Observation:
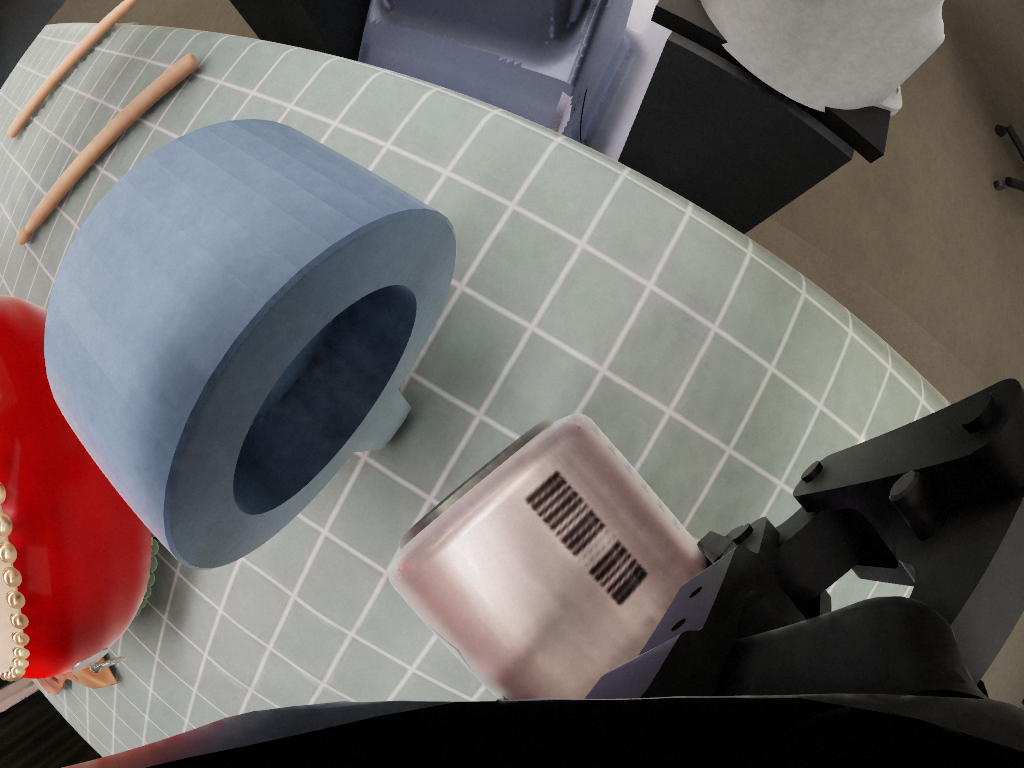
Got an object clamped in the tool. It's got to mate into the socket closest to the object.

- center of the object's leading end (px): (473, 480)
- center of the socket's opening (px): (332, 405)
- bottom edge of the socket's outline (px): (256, 514)
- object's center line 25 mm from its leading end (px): (536, 553)
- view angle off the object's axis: 87.5°
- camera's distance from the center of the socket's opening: 12.0 cm
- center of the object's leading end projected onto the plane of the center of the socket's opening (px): (349, 389)
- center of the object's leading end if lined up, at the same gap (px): (460, 500)
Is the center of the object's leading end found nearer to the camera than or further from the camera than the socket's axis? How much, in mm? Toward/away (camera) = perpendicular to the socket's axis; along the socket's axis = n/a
3.8 mm further
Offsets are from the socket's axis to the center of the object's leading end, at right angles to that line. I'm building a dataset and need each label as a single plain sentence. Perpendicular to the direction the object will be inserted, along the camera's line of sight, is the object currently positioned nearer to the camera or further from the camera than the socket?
It is positioned further from the camera.
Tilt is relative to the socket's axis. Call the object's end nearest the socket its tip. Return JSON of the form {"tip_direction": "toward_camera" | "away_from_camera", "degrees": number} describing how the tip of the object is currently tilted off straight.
{"tip_direction": "away_from_camera", "degrees": 3.9}
